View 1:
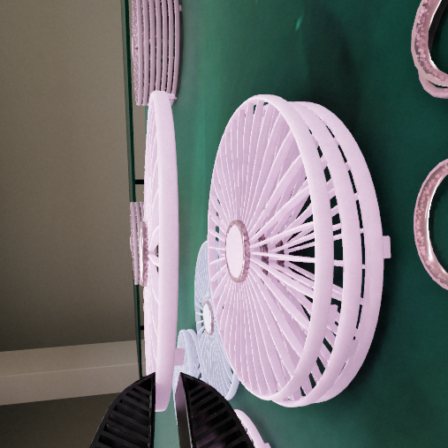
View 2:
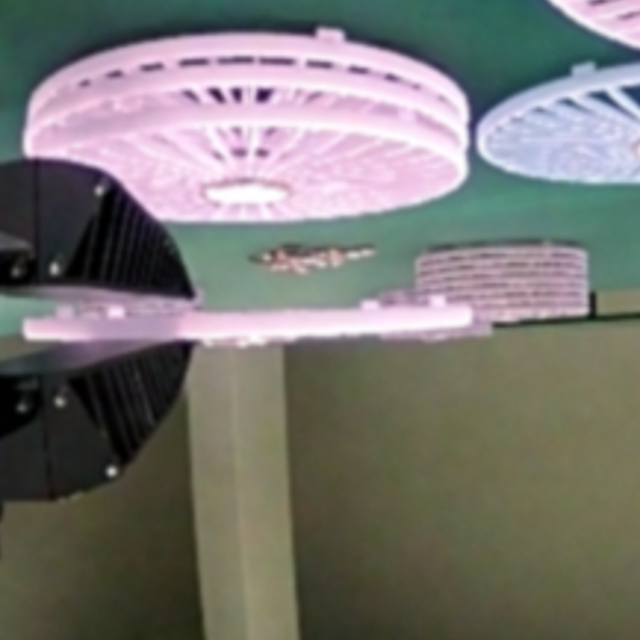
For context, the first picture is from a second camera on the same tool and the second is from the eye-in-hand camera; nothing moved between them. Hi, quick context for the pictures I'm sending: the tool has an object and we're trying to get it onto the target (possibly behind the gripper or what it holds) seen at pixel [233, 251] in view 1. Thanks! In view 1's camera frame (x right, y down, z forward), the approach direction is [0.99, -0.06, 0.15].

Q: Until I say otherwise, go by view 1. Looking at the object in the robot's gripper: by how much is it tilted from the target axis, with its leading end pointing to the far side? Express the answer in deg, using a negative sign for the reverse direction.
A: -1
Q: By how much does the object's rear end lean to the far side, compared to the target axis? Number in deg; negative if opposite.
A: +1
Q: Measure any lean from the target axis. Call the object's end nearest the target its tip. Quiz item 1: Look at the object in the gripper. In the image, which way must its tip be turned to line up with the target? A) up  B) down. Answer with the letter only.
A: A
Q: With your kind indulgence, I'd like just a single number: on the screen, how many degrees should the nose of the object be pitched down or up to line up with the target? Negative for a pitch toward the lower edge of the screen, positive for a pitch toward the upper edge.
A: +3°
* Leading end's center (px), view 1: (165, 254)
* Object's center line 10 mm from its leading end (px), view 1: (145, 254)
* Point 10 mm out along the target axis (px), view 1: (213, 252)
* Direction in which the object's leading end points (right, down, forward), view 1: [0.99, 0.00, 0.13]
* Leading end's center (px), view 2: (247, 302)
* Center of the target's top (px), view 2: (246, 197)
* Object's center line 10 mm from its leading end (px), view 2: (248, 334)
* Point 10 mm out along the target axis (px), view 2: (246, 227)
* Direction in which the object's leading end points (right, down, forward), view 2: [-0.03, -1.00, 0.00]
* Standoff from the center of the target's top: 34.0 mm
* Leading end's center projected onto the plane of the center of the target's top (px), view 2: (246, 197)
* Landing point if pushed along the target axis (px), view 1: (233, 250)
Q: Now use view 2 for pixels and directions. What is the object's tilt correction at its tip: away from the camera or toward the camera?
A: The tip needs 3° away from the camera.
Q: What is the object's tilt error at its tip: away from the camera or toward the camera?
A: The tip is off by 3° toward the camera.
